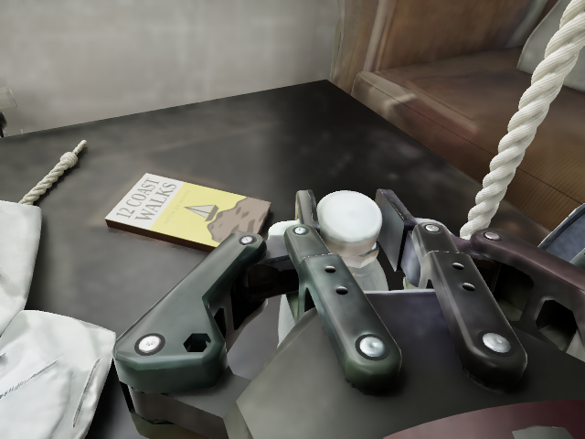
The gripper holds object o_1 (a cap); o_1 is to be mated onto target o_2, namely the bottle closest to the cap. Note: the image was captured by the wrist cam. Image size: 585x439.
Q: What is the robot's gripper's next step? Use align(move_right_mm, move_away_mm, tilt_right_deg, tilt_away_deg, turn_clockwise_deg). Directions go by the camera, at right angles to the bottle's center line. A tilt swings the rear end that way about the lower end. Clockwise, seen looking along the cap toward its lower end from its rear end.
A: align(5.2, 2.1, 2, 9, 0)
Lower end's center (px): (345, 229)
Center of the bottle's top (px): (355, 236)
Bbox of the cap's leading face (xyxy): [313, 205, 377, 257]
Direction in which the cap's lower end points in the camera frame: [-0.01, 0.62, 0.79]
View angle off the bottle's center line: 45 deg
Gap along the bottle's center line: 4.6 mm
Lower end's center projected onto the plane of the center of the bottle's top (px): (343, 236)
